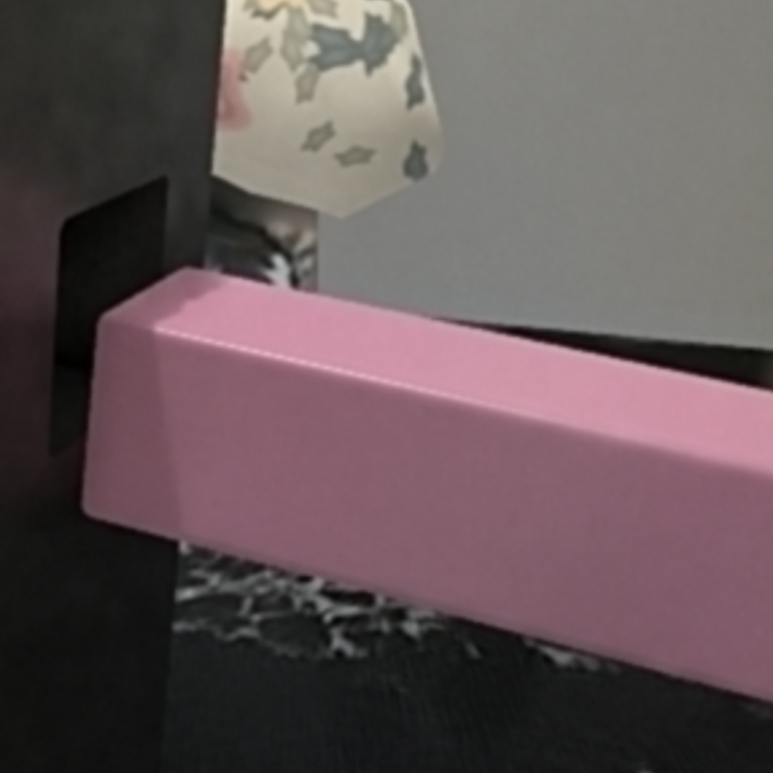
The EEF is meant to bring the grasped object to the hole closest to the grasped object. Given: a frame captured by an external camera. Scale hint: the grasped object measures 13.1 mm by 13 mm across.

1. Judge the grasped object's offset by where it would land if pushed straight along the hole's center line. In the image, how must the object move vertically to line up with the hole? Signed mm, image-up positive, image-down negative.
+4.3 mm
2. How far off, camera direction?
2.1 mm too far from the camera.
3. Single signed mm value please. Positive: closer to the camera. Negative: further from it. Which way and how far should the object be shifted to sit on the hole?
2.1
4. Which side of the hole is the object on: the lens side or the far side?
the far side
